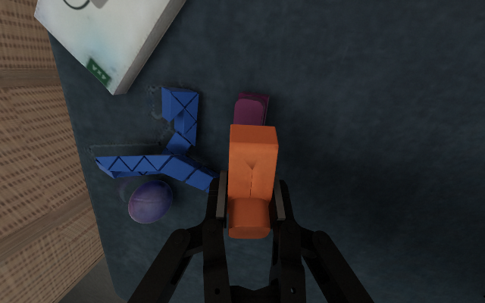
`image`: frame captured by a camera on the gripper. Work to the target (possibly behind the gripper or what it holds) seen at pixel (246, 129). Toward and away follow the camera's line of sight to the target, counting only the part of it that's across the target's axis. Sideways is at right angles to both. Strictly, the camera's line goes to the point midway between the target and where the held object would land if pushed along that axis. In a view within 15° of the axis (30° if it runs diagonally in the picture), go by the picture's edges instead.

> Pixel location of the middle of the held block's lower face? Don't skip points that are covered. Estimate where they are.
(248, 154)
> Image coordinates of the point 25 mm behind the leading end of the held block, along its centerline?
(249, 180)
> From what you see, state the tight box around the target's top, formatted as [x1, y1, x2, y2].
[230, 97, 265, 158]
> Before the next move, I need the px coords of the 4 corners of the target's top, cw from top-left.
(235, 97), (265, 101), (255, 158), (230, 153)
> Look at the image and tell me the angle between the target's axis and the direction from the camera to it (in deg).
21
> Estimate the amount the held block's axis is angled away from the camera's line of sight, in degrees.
50
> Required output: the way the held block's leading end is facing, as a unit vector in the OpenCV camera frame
[0.00, -0.76, 0.65]
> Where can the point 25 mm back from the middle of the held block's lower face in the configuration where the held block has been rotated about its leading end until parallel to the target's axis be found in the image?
(242, 169)
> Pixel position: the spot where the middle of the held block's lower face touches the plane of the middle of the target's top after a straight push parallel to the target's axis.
(255, 137)
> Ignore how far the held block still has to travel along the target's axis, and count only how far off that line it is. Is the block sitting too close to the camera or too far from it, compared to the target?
Too far
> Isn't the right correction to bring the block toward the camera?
Yes
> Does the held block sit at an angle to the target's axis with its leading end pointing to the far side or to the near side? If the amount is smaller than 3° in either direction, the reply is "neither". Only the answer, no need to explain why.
Near side
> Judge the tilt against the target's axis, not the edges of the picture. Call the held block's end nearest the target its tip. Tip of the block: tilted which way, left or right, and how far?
21° to the left
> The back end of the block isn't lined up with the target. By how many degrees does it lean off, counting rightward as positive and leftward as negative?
+21°
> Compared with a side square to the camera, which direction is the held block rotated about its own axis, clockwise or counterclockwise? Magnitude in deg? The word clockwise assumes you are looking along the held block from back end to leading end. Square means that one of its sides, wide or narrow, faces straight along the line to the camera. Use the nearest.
7° clockwise
